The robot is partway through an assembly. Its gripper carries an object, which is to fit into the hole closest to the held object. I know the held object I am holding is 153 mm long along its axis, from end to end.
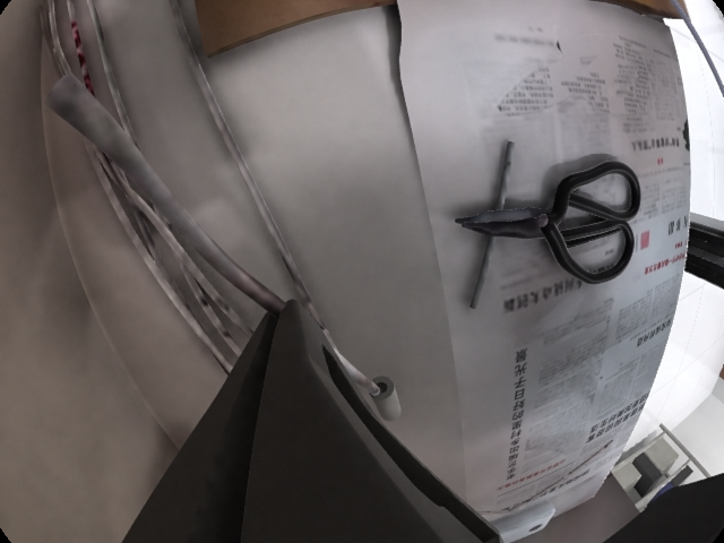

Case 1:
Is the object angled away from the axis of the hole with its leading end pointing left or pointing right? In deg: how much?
right, 11 deg
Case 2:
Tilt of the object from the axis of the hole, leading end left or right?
right
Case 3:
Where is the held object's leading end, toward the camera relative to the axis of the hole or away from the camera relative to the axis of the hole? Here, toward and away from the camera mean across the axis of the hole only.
toward
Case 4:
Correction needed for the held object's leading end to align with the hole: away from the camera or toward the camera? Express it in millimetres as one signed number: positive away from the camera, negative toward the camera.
+2.1
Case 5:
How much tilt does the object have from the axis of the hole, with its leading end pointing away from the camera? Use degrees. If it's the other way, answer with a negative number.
+2
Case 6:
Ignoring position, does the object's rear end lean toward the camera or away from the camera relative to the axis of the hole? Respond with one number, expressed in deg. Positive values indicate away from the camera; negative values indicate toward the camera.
-2
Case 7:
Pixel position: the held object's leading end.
[375, 390]
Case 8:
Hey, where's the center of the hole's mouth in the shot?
[381, 387]
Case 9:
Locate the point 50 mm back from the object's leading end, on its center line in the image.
[329, 356]
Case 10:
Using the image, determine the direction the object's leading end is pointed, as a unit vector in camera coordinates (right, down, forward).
[0.35, 0.56, 0.75]
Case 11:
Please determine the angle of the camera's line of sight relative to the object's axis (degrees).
23 deg
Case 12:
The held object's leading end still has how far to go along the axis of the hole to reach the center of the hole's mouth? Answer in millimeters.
4.0 mm
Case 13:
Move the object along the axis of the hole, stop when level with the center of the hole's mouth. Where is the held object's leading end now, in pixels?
[376, 393]
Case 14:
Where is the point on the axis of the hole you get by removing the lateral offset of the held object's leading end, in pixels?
[379, 384]
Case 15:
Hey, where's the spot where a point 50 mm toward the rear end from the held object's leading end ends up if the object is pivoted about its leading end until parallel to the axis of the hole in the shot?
[353, 341]
